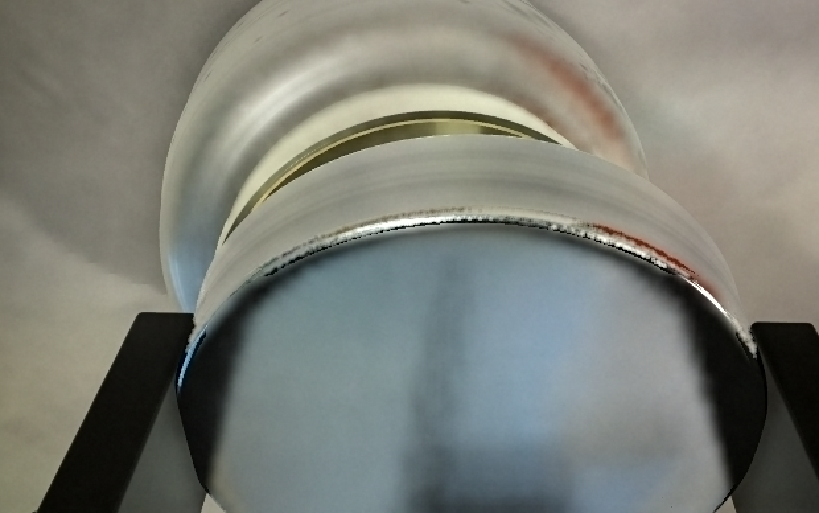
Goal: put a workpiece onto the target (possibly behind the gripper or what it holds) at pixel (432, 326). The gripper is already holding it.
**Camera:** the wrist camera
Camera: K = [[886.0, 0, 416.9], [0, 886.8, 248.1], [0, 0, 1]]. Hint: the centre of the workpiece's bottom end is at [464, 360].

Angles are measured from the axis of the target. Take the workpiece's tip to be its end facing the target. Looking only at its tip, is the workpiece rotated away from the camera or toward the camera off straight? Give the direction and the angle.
Toward the camera, 12°
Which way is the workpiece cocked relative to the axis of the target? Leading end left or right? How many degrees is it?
11° right
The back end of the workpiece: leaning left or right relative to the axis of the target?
Left
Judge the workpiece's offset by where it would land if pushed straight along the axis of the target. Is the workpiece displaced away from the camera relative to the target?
No
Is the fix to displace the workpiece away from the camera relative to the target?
Yes
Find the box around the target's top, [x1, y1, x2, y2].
[204, 112, 647, 500]
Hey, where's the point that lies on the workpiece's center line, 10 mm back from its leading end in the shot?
[466, 426]
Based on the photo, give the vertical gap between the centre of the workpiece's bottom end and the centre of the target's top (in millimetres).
12.7
